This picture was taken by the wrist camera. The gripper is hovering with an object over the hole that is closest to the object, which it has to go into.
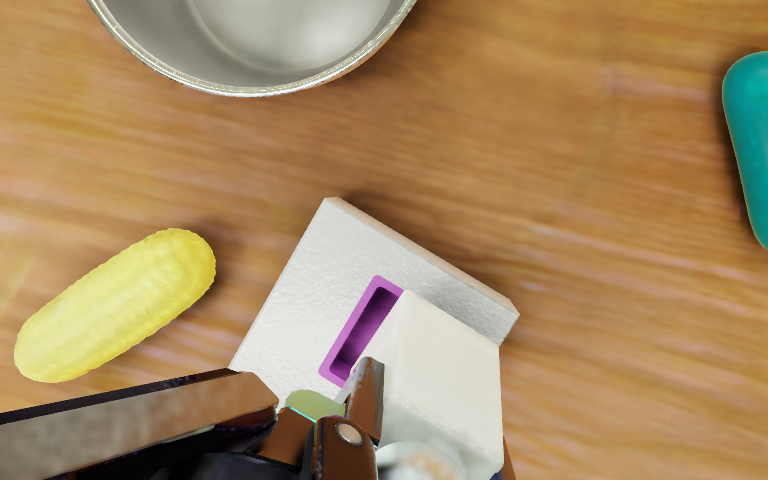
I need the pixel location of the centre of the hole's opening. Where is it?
(396, 354)

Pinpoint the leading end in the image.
(423, 358)

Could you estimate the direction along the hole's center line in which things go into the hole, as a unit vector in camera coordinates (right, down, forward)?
[0.09, -0.09, 0.99]

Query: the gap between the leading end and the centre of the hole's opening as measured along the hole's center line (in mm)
16.1 mm

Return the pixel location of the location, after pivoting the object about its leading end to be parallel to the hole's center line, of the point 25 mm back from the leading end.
(421, 386)

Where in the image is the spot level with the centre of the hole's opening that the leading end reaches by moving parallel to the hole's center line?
(424, 344)

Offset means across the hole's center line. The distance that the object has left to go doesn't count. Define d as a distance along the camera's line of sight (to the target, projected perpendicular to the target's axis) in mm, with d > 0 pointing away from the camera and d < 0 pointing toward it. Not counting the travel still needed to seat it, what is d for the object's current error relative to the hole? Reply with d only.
-5.3

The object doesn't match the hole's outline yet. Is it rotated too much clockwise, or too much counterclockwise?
It's rotated too much clockwise.

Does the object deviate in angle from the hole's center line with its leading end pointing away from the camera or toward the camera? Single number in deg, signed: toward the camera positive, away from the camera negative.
9

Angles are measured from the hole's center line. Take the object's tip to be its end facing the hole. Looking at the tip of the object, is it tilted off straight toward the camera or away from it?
Toward

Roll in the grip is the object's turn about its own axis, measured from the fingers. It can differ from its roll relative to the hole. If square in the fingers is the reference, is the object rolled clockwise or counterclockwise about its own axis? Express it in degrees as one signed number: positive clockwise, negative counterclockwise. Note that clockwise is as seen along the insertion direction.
1

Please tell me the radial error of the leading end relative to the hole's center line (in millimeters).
10.3 mm
